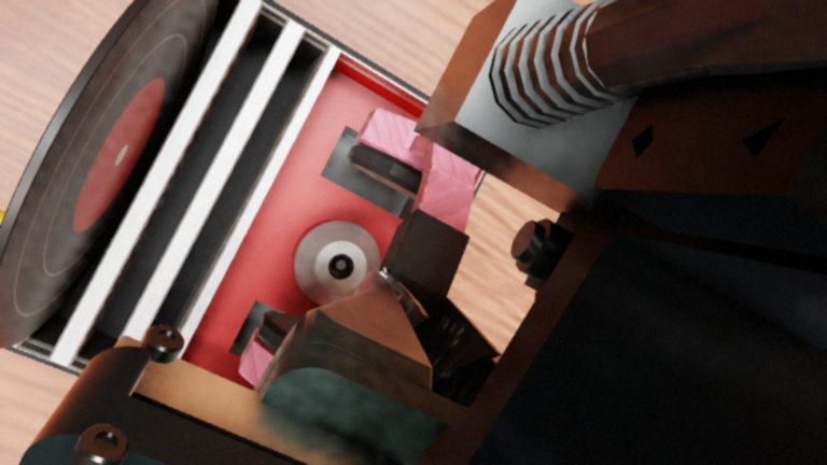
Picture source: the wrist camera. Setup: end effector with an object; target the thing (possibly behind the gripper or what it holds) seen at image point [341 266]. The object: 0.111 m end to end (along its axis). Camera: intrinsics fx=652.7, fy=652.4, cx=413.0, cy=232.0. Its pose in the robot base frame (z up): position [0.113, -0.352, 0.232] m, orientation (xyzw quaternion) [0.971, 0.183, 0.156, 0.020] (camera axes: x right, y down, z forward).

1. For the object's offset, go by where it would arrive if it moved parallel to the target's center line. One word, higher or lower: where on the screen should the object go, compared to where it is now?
lower

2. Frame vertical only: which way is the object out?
Toward the top

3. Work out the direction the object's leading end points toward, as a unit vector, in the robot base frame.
[0.09, 0.04, -0.99]

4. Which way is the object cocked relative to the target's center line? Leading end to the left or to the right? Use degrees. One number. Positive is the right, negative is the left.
5.8

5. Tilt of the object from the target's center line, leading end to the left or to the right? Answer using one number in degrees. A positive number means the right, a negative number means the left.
5.8

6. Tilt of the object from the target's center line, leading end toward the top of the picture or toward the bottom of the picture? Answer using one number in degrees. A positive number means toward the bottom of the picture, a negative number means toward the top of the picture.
-0.4

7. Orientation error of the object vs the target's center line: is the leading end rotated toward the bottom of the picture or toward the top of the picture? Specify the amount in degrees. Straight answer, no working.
0.4° up

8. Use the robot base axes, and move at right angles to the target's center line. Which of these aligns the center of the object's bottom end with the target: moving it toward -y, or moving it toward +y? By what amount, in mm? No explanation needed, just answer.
7 mm -y

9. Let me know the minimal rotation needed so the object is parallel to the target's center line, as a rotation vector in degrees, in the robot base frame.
[-3, 5, 0]

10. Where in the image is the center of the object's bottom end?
[352, 255]

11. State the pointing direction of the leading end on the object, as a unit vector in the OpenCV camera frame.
[-0.20, -0.10, 0.97]

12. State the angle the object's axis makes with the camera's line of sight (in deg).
10.1

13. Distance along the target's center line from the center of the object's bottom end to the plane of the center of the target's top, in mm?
Hard to tell from nearly end-on: roughly 0 to 26 mm. A side view would help.

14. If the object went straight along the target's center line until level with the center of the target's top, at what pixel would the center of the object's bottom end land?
[348, 252]
